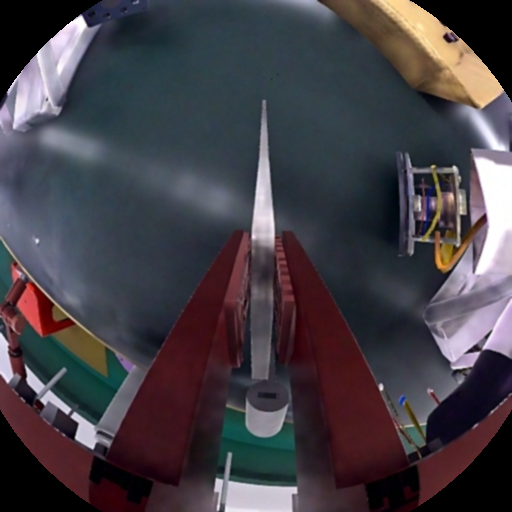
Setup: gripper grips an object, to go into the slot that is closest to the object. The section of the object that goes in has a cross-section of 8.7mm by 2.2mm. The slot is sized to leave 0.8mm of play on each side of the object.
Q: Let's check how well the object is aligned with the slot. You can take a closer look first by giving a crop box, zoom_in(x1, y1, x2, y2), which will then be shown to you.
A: zoom_in(200, 310, 300, 410)
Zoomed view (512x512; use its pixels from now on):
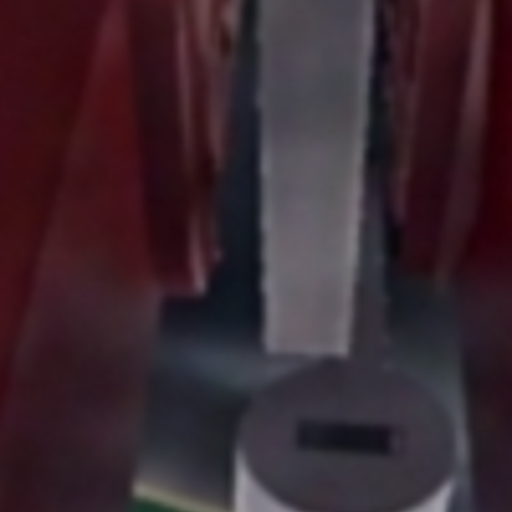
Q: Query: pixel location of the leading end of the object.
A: (307, 346)
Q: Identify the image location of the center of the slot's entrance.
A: (349, 437)
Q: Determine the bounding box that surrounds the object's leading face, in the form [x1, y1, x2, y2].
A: [265, 337, 348, 355]
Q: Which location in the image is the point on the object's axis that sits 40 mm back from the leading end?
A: (319, 32)
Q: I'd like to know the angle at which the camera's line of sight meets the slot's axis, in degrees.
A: 37 degrees
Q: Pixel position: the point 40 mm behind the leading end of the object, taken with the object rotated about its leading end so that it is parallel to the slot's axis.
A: (334, 25)
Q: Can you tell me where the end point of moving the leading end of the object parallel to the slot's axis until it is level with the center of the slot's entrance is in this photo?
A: (300, 418)
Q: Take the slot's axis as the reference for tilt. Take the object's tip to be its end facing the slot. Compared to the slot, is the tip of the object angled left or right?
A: Right.
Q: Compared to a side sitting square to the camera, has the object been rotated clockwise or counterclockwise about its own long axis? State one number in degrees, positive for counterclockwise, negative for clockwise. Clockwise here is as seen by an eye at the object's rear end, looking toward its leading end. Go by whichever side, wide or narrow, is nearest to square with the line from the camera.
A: -1
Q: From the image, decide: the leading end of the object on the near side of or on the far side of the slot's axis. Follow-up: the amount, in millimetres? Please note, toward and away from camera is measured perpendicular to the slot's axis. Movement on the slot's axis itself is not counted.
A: far side, 2 mm
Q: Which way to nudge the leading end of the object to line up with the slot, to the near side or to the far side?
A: near side
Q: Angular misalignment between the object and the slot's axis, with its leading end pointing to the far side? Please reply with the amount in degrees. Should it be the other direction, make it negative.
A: 2
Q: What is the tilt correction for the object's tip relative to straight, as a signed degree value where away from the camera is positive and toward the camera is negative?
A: -2°
